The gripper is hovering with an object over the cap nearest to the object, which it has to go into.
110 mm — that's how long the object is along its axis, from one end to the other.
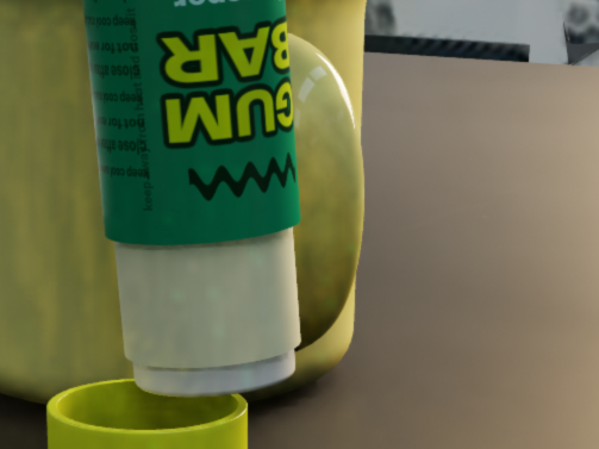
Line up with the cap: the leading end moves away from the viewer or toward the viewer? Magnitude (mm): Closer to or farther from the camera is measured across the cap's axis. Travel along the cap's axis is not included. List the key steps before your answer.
Leading end at [215, 378], cap at [147, 404]
Gap along the axis ≈ 3.2 mm
Pushed straight in, it lands at [215, 398]
Its miss has a component of 5.4 px away from the viewer
Scale that way ≈ 1.76 px/mm
Offset = 5.4 / 1.76 = 3.1 mm
Answer: 3.1 mm toward
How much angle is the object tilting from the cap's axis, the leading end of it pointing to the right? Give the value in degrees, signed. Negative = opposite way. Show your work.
Leading end at [215, 378]
50 mm back along its center line: [188, 50]
If it were straight, that would be at [215, 50]
The difference has a component of 26.7 px to the left
At about 6.79 px/mm, that's 26.7 / 6.79 = 3.9 mm
Its top leans asin(3.9 / 50) = 4° that way, so its leading end points to the right
Answer: 4
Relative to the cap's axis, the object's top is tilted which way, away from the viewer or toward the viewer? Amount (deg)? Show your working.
If it were straight, the object would be seen about 75° from end-on
It's seen about 77° from end-on
Its top leans 77 - 75 = 2° away from the viewer, so its leading end points toward the viewer
Answer: 2 degrees away
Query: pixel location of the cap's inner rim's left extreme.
[55, 404]
